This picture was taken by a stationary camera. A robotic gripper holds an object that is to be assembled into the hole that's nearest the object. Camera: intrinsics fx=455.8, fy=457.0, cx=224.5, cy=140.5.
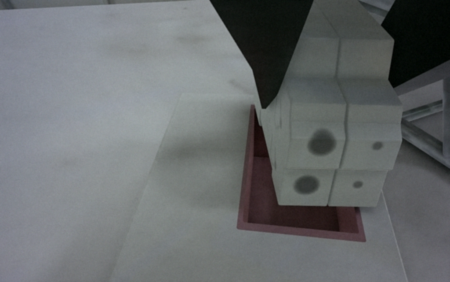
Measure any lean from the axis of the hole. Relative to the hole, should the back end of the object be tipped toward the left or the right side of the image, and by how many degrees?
Toward the left side, 4 degrees
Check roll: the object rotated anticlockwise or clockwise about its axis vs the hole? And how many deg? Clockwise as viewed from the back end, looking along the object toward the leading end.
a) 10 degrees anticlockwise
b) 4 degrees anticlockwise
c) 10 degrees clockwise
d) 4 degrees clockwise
a
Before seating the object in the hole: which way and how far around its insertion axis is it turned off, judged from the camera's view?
counterclockwise 10°
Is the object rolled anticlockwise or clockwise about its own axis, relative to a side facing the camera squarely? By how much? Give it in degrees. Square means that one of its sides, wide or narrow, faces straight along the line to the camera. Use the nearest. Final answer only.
18 degrees anticlockwise
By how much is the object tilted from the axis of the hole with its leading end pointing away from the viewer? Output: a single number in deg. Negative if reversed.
3
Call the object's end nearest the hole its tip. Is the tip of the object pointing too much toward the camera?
No
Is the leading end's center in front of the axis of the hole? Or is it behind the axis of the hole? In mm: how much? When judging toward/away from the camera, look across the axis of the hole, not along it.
0.7 mm behind
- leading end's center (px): (305, 145)
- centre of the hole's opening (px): (296, 159)
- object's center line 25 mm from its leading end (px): (315, 89)
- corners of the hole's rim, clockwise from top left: (254, 108), (335, 110), (359, 233), (241, 226)
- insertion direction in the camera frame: [0.02, 0.83, 0.55]
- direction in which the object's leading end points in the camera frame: [-0.03, 0.80, 0.60]
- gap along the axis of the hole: 6.4 mm
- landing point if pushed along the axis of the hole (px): (304, 158)
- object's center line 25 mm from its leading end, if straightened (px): (310, 87)
